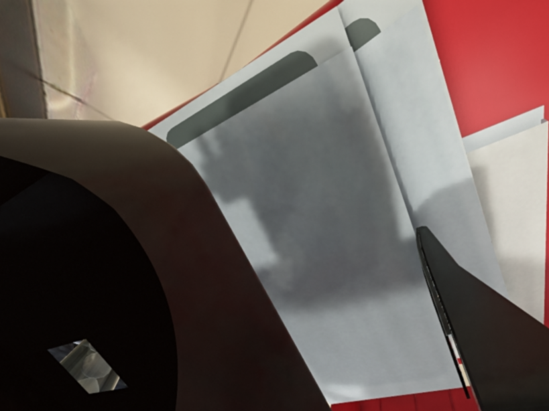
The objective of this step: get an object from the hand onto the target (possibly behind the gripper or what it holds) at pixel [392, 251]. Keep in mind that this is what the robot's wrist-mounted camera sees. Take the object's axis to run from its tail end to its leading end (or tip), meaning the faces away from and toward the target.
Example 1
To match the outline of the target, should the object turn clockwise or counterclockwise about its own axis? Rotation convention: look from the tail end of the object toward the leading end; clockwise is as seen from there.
counterclockwise

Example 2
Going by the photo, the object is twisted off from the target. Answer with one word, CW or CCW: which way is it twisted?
CW

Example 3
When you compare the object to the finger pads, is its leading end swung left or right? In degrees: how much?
Can't tell exactly from this view: somewhere between 37 deg left and 18 deg right. A closer look or another angle would help.

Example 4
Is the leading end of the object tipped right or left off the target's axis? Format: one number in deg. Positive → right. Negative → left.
2

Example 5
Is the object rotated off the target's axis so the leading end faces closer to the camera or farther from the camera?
farther

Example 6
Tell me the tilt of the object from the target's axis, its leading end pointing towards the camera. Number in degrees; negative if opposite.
-9

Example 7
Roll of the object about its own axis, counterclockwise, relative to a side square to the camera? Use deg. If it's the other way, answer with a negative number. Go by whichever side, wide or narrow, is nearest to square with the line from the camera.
32

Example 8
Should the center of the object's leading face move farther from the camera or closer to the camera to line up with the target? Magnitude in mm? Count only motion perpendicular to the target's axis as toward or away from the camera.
3.4 mm closer

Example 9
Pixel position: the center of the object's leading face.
x=332, y=285

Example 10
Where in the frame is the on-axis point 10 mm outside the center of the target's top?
x=394, y=265

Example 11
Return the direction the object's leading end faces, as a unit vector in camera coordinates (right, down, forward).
[0.14, -0.53, 0.84]

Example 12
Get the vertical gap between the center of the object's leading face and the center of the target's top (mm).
19.0

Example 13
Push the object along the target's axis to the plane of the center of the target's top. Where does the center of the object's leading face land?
x=334, y=258
